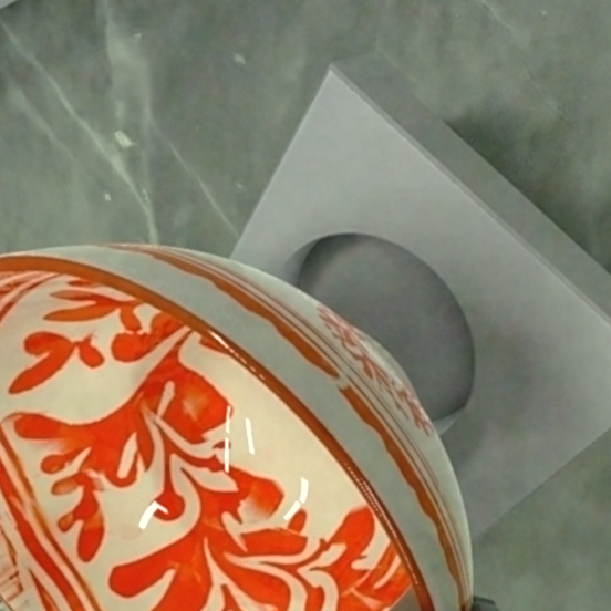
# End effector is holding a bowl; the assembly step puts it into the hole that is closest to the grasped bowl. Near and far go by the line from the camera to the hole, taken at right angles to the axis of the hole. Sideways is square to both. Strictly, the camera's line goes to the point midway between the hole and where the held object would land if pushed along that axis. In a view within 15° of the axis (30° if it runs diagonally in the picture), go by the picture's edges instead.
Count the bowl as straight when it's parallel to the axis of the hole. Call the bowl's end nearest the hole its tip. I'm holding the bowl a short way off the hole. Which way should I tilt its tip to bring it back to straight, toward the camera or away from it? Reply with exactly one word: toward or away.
away
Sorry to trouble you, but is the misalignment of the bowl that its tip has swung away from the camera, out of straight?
No
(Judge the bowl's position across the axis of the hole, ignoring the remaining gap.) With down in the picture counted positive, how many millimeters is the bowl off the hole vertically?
6 mm
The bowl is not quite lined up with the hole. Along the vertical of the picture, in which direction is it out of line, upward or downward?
Downward
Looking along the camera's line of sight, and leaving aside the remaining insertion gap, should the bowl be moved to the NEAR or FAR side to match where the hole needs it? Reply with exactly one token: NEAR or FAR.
NEAR
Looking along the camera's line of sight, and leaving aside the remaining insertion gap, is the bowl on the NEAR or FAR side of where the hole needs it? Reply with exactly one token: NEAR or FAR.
FAR
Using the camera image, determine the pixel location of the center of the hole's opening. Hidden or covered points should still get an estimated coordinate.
[366, 348]
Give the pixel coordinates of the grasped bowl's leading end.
[335, 409]
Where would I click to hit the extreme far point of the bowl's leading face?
[285, 453]
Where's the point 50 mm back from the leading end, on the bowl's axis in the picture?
[198, 532]
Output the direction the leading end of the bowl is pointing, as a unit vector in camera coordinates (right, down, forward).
[0.47, -0.51, 0.73]
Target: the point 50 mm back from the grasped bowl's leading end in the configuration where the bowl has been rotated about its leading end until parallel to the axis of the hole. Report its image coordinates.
[207, 531]
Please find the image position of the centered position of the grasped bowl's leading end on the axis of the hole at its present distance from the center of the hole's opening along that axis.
[349, 362]
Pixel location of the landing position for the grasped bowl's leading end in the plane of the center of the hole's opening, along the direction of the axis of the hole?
[351, 393]
